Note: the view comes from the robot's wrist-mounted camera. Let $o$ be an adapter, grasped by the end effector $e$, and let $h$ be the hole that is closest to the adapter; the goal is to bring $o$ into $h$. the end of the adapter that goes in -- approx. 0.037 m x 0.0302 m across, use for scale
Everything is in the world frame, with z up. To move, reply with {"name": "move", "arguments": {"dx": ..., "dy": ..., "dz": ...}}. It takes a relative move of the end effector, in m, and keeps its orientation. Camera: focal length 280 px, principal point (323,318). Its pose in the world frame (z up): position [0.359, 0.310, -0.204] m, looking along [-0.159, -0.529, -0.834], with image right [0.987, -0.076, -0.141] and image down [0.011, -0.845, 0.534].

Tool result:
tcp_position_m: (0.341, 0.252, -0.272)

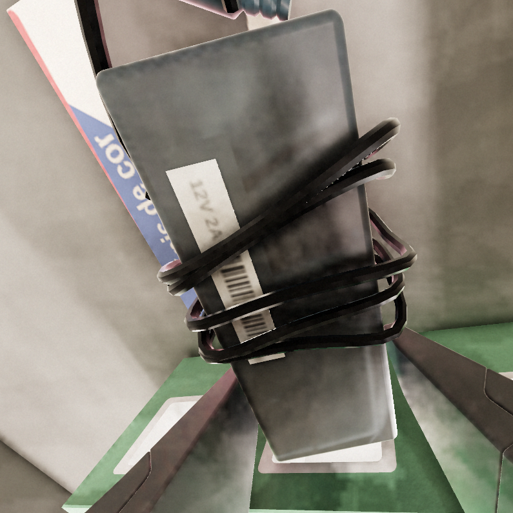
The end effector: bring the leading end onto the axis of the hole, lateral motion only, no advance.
{"name": "move", "arguments": {"dx": -0.004, "dy": -0.001, "dz": -0.005}}
